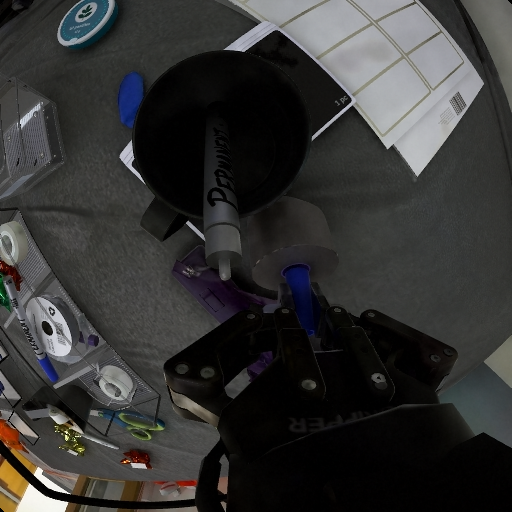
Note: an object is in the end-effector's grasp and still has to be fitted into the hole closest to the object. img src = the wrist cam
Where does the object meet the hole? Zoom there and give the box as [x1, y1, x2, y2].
[230, 230, 330, 330]
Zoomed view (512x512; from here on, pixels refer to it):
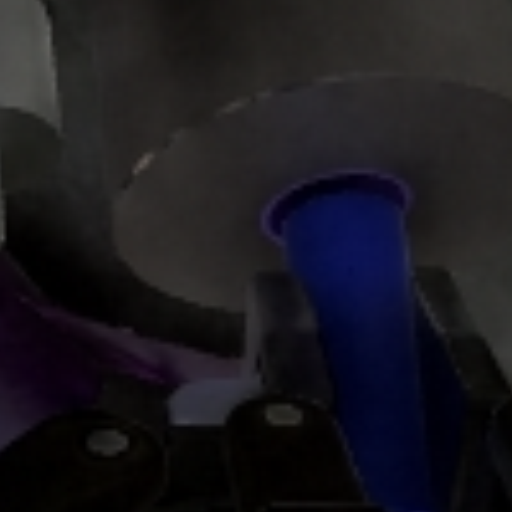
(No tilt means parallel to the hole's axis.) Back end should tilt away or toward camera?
away
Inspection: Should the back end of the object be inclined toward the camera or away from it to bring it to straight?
The back end should be inclined 4° away from the camera.
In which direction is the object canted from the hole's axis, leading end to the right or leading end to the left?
Right
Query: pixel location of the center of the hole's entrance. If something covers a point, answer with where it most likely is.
[337, 211]
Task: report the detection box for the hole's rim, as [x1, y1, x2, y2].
[268, 174, 405, 246]
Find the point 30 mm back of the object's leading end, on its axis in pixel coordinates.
[363, 421]
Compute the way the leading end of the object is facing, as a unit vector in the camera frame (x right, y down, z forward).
[-0.01, -0.80, 0.60]
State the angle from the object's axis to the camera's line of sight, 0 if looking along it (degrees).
58°
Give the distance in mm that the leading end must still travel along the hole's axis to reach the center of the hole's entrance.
2.3 mm
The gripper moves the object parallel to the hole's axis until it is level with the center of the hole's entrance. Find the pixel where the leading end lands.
[340, 210]
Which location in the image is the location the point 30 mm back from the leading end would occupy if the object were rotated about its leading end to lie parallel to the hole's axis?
[380, 424]
